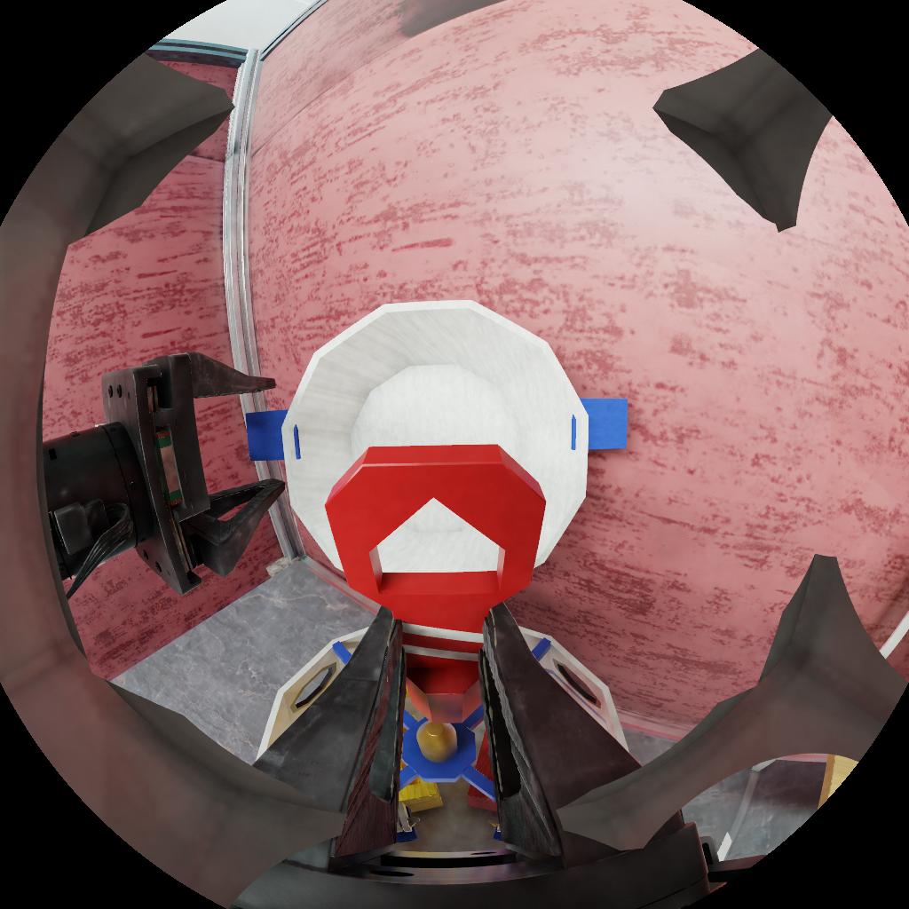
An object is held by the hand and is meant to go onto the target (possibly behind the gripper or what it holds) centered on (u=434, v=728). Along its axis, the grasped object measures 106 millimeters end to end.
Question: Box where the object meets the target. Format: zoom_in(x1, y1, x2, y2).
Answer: zoom_in(400, 630, 510, 740)
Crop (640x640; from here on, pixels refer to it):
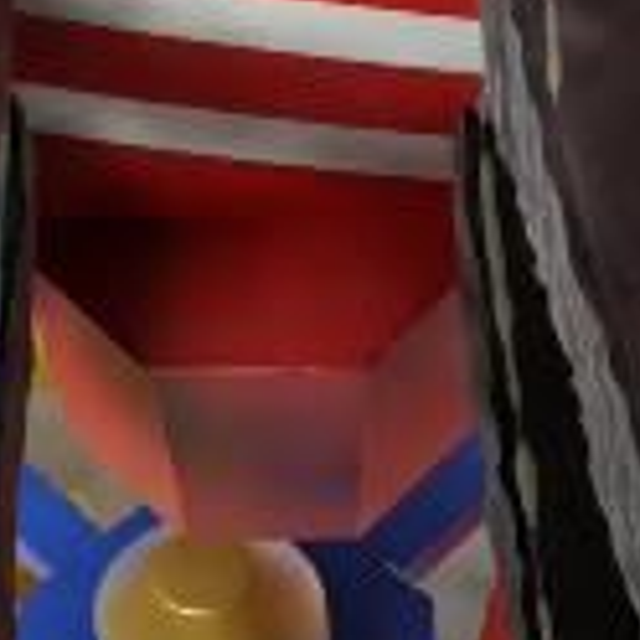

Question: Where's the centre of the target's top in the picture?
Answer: (201, 572)

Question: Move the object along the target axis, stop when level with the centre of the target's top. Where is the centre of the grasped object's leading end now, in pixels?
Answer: (280, 459)

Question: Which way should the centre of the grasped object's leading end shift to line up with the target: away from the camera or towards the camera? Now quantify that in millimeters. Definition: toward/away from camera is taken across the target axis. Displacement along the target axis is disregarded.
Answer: 9 mm towards

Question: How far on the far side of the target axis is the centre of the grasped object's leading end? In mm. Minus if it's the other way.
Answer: 9

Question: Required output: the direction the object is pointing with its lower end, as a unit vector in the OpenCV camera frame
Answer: [0.01, 0.87, 0.49]

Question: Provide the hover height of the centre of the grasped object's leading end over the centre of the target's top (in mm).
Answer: 16

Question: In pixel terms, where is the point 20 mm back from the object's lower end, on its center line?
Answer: (261, 250)

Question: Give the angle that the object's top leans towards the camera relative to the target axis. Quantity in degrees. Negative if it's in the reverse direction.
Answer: 5

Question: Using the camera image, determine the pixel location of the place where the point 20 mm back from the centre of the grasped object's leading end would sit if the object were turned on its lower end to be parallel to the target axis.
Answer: (255, 225)

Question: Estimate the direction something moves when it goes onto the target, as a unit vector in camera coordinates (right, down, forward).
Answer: [0.03, 0.91, 0.41]

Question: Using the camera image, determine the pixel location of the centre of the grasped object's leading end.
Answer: (270, 368)
